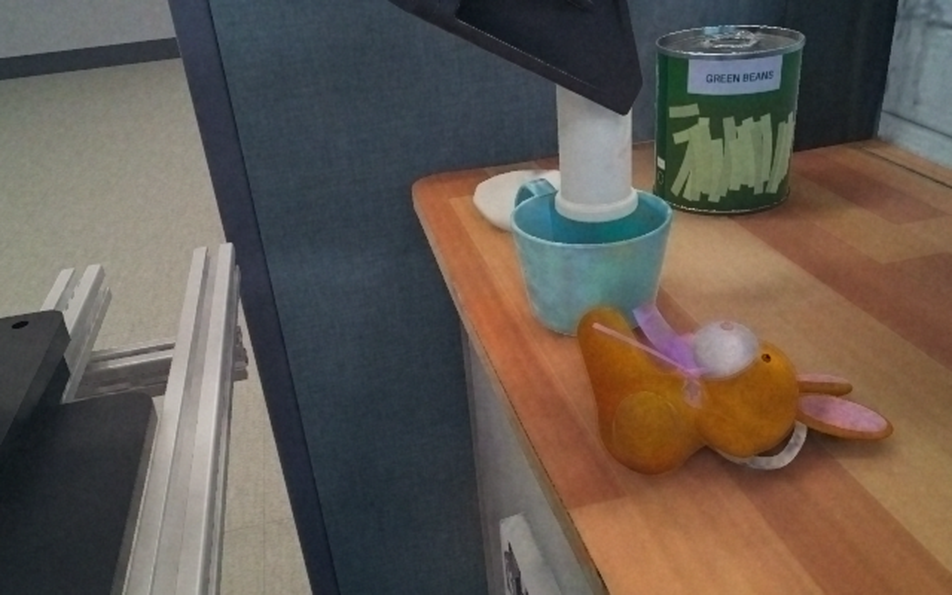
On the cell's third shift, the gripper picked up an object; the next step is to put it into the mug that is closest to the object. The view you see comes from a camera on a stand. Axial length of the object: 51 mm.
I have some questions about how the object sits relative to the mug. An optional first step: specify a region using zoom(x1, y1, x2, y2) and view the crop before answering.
zoom(470, 70, 750, 350)
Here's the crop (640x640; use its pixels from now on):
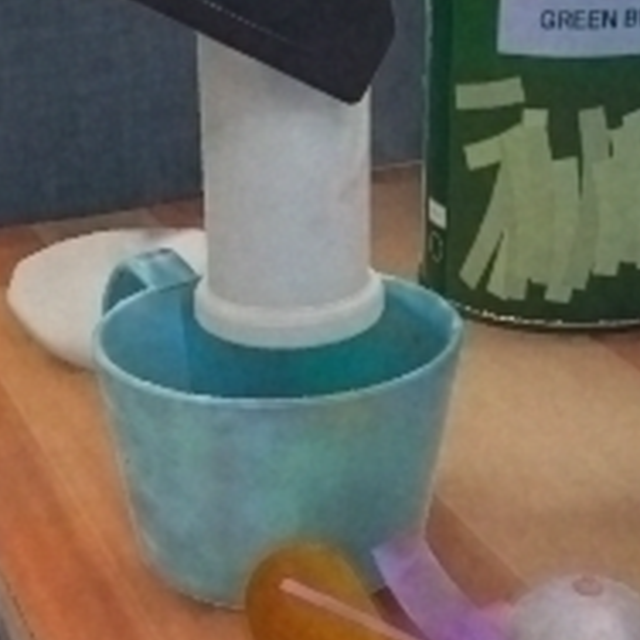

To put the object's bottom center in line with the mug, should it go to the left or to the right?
left

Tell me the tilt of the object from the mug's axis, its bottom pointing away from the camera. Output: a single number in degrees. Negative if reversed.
1

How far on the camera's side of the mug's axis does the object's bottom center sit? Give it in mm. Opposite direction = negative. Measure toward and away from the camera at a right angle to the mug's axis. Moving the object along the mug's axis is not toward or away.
-0.8
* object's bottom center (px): (288, 313)
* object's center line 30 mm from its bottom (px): (284, 129)
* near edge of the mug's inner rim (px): (275, 398)
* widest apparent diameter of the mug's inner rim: 351 px
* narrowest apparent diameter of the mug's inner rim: 130 px
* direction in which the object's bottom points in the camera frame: [0.09, 0.87, 0.48]
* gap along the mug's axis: 2.0 mm
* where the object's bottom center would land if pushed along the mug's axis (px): (288, 325)
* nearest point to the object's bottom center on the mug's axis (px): (274, 315)
